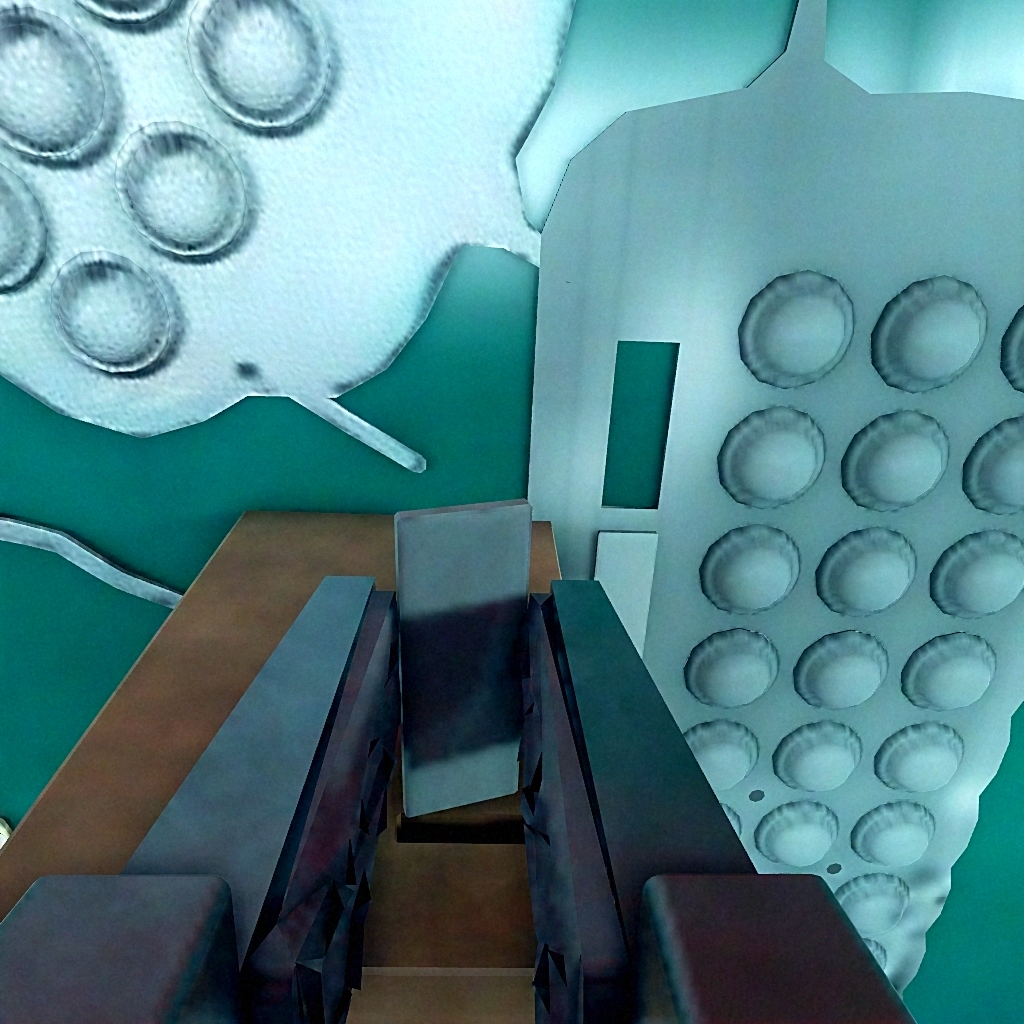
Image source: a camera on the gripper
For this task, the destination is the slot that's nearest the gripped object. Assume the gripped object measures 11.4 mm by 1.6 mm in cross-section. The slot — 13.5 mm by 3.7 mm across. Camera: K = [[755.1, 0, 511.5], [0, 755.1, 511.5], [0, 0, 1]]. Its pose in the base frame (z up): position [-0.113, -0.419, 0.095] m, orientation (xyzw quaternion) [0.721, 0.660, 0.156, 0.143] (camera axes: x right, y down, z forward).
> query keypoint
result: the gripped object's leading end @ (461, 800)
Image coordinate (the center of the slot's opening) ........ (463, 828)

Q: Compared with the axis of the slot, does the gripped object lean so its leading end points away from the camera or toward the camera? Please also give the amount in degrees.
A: Away, 1°
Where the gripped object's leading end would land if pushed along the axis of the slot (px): (460, 820)
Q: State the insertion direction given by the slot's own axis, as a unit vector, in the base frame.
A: [0.99, -0.13, 0.00]
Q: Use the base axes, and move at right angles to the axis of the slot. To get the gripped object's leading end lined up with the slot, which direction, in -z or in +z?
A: +z
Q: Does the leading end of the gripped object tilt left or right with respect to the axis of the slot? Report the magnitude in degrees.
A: Right, 1°
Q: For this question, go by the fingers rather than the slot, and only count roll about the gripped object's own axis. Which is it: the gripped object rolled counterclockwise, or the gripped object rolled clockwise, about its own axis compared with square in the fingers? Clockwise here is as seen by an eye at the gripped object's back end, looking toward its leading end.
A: Counterclockwise
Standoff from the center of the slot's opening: 3 mm
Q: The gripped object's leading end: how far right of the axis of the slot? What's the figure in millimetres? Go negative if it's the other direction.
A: 0
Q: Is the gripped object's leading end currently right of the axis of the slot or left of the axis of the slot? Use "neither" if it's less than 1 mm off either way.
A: neither
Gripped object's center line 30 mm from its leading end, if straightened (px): (469, 528)
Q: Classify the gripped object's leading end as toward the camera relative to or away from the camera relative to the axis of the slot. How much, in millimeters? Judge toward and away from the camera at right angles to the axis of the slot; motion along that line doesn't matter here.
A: Away, 1 mm
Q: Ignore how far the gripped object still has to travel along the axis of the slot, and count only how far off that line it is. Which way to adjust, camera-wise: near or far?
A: Near.
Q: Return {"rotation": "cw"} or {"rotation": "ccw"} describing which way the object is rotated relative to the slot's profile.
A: {"rotation": "ccw"}
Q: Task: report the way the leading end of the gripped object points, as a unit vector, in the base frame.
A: [0.99, -0.12, -0.01]
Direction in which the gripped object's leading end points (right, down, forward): [-0.04, 0.91, 0.42]
